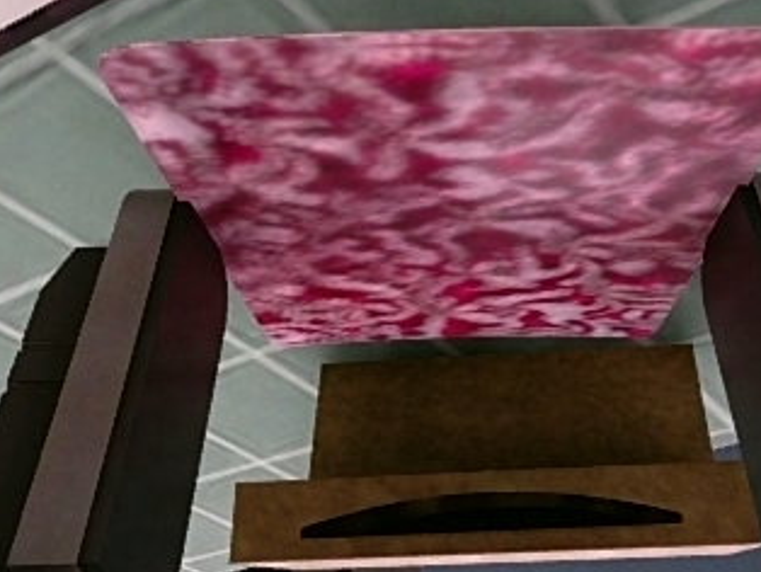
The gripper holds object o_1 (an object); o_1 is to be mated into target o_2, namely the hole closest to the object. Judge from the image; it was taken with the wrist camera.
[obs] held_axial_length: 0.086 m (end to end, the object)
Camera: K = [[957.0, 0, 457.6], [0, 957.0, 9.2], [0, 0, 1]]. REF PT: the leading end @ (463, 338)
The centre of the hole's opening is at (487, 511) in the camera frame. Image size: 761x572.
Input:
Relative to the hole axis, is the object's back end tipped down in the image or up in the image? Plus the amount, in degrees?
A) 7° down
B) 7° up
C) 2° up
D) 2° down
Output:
C
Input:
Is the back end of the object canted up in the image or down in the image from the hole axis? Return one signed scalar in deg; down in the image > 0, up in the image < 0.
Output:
-2
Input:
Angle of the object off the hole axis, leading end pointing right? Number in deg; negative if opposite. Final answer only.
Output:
-6
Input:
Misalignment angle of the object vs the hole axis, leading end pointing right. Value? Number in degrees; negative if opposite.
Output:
-6
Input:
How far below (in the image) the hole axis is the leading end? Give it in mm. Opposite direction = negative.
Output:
-21
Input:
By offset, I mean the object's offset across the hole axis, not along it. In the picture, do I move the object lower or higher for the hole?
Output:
Move it lower in the picture.
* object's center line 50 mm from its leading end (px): (464, 213)
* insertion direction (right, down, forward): [0.12, 0.51, 0.85]
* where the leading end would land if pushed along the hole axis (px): (479, 371)
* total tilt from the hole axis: 7°
